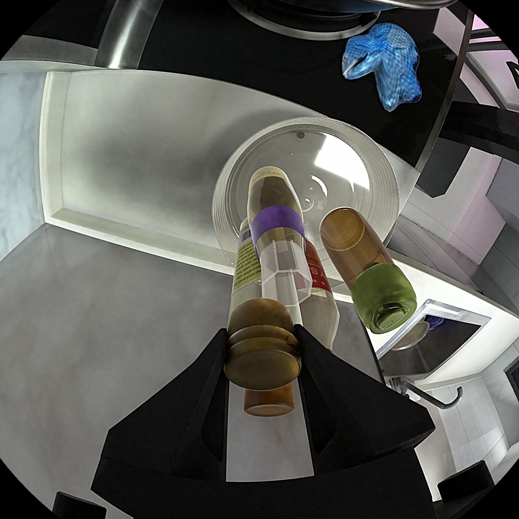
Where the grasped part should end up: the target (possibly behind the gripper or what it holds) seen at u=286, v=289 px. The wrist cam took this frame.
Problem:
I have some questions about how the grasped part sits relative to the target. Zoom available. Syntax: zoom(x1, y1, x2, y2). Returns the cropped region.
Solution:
zoom(170, 240, 340, 410)
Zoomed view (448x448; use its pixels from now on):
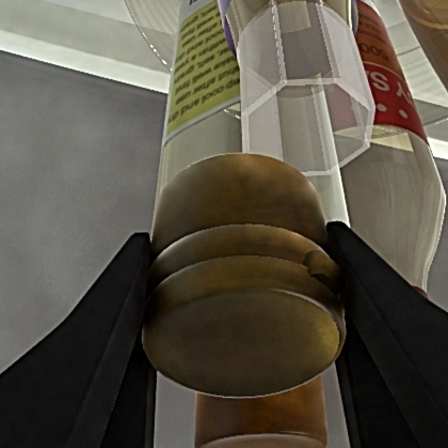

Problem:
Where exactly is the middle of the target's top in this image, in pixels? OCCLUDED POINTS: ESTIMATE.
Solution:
[308, 131]

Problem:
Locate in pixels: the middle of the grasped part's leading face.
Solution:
[238, 217]

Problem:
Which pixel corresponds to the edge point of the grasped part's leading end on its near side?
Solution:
[229, 150]

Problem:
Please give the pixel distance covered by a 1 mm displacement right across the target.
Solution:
5.0

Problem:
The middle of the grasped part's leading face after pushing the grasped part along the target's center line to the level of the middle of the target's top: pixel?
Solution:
[238, 180]

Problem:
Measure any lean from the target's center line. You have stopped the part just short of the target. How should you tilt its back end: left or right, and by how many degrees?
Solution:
Left, 2°

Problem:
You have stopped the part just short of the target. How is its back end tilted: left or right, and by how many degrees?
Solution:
Right, 2°

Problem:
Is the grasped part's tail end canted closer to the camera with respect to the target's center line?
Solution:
Yes

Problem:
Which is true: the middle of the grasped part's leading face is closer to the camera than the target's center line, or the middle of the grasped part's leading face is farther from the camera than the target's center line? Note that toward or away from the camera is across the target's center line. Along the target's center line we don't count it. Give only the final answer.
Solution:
Farther

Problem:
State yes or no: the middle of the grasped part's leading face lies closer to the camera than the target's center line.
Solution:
No
